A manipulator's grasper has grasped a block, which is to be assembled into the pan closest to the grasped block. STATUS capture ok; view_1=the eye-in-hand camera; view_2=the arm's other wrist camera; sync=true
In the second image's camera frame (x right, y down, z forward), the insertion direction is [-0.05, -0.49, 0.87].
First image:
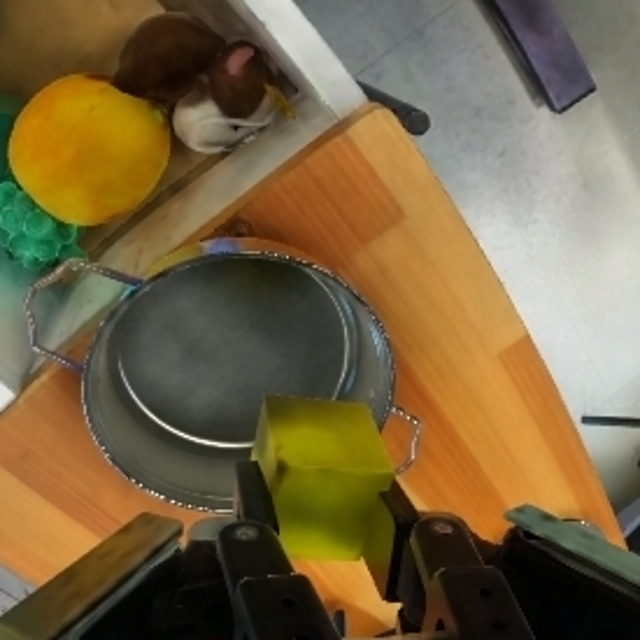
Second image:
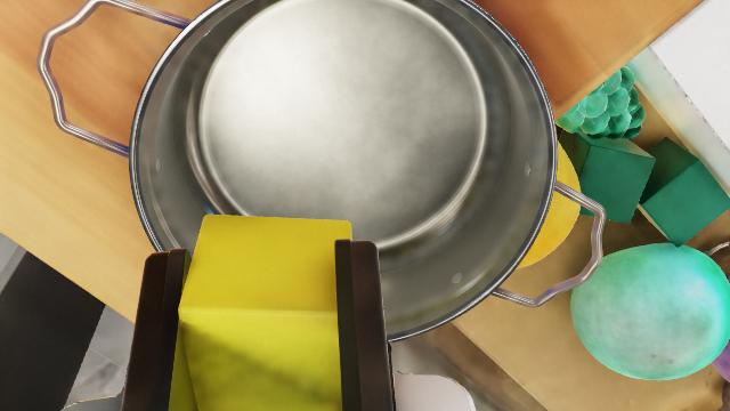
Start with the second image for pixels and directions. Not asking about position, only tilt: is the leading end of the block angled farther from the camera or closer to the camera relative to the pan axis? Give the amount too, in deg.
1° closer
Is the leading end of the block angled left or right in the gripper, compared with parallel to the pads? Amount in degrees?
1° right
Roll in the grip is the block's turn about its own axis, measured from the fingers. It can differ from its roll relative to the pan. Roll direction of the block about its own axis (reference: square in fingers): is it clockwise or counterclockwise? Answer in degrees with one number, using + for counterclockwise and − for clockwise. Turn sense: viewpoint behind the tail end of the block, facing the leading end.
-7
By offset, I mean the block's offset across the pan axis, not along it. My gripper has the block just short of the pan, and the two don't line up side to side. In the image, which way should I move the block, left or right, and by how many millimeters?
Right, 14.5 mm
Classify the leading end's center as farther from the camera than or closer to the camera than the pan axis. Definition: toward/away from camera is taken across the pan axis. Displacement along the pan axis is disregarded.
Farther
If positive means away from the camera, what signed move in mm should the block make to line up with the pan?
-7.2 mm
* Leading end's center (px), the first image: (304, 444)
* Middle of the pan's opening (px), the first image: (240, 400)
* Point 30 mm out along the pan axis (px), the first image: (248, 463)
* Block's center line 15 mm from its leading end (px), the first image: (313, 480)
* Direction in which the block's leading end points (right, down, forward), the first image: [-0.05, -0.59, 0.81]
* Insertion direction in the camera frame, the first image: [-0.04, -0.60, 0.80]
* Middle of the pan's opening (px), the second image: (346, 183)
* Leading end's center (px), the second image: (276, 280)
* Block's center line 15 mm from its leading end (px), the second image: (271, 328)
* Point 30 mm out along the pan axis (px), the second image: (350, 254)
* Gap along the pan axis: 29.3 mm
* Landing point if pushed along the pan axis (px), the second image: (283, 208)
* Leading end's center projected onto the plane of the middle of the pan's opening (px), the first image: (290, 385)
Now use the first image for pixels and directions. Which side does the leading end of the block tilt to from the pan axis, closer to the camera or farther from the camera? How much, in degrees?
1° farther
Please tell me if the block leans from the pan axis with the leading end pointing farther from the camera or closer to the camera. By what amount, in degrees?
1° farther
